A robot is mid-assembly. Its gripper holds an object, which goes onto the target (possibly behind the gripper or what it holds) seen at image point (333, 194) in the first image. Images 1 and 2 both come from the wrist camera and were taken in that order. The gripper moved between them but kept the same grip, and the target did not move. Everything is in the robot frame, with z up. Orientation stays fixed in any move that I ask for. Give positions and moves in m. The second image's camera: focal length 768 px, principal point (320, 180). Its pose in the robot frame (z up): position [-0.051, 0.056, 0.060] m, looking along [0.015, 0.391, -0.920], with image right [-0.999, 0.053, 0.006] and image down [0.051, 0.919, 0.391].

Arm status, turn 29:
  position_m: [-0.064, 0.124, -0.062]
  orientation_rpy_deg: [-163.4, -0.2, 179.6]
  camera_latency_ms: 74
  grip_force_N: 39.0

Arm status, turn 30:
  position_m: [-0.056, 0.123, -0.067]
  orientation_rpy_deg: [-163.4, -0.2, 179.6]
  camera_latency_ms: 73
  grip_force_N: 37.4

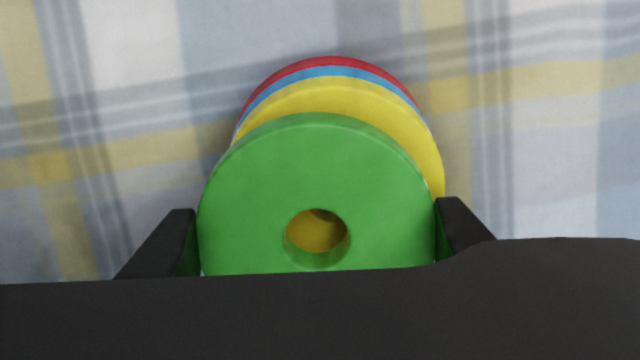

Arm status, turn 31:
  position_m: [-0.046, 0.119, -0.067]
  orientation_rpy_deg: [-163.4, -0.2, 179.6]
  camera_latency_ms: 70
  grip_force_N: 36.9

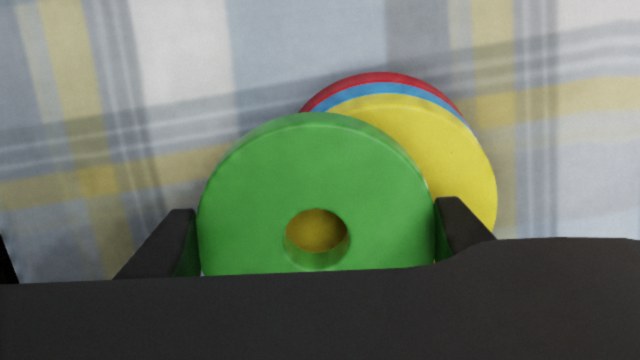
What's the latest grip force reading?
36.9 N

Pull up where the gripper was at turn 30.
[-0.056, 0.123, -0.067]

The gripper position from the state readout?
[-0.046, 0.119, -0.067]
